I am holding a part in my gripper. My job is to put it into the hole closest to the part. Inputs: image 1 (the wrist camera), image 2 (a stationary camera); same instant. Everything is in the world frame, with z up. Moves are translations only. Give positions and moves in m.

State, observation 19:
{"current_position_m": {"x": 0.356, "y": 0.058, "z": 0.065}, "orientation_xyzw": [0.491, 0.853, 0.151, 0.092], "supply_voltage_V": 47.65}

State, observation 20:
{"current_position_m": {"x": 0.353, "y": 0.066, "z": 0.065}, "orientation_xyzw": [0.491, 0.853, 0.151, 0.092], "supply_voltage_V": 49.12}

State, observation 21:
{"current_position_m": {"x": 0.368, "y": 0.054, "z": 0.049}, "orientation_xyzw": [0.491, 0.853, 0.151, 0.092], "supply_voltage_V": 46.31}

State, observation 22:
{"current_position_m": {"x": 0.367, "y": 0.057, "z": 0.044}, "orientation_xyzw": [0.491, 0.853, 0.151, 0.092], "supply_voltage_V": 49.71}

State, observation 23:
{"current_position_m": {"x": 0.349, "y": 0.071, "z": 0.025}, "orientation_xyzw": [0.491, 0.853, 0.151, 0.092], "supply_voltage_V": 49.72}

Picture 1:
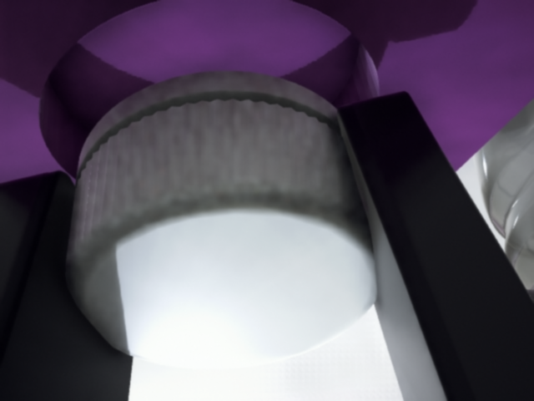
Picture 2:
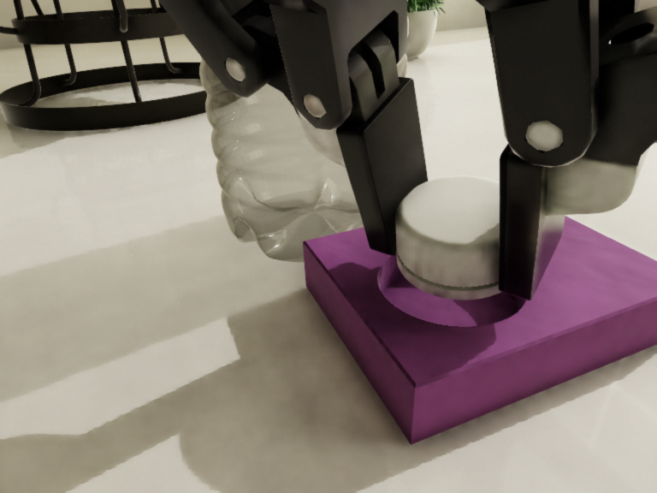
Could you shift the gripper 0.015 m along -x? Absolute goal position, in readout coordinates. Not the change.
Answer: {"x": 0.334, "y": 0.071, "z": 0.025}

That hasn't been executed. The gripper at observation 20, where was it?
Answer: {"x": 0.353, "y": 0.066, "z": 0.065}

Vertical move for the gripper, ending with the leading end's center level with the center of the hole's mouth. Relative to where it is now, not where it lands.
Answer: {"x": 0.000, "y": 0.000, "z": -0.006}
